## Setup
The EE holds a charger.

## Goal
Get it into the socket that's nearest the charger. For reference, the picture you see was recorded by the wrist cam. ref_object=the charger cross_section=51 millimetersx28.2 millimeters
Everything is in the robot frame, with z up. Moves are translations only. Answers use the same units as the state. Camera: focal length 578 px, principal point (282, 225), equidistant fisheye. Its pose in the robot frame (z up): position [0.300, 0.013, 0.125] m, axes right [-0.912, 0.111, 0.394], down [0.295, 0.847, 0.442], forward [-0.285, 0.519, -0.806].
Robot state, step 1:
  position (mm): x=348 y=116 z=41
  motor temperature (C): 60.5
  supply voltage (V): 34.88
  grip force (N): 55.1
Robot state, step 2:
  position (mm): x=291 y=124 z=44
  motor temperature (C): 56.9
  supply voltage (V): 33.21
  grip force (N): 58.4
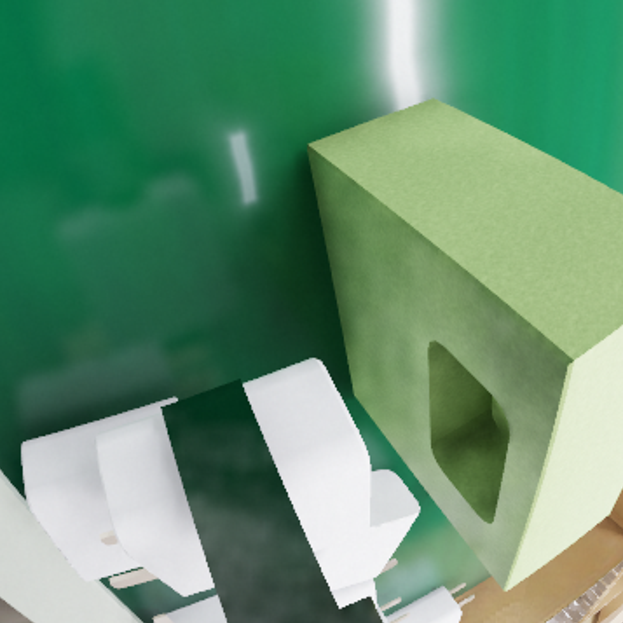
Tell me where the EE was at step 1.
x=348 y=116 z=41
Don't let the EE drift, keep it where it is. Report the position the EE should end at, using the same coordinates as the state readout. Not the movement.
x=291 y=124 z=44
